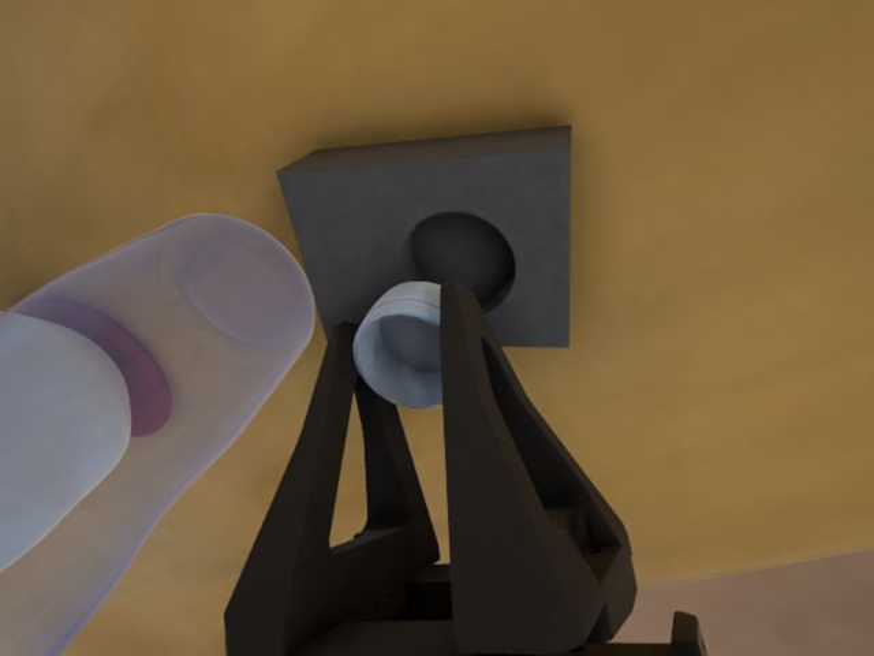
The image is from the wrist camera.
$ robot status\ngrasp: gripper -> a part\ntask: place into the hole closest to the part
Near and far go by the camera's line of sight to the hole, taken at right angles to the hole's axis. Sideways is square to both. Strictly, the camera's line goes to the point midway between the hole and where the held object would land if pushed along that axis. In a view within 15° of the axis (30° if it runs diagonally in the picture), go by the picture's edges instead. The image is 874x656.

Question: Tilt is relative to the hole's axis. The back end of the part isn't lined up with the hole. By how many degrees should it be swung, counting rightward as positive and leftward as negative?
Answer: +3°
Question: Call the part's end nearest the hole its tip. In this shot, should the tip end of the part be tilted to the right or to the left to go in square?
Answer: It should be tilted to the left.
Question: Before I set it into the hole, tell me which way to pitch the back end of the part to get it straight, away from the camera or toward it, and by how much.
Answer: Away from the camera by 2°
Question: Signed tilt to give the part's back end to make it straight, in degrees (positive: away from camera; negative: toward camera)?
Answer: +2°
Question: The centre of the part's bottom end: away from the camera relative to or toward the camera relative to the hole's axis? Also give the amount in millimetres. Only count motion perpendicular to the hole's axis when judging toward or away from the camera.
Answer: Away, 18.2 mm
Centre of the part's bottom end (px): (426, 329)
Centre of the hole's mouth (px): (456, 268)
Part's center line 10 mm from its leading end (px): (417, 346)
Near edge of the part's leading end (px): (446, 285)
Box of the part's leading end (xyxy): [376, 279, 480, 374]
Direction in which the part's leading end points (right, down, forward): [0.26, -0.48, 0.84]
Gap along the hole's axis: 8.9 mm
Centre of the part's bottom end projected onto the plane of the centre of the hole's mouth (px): (433, 314)
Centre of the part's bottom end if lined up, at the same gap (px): (450, 281)
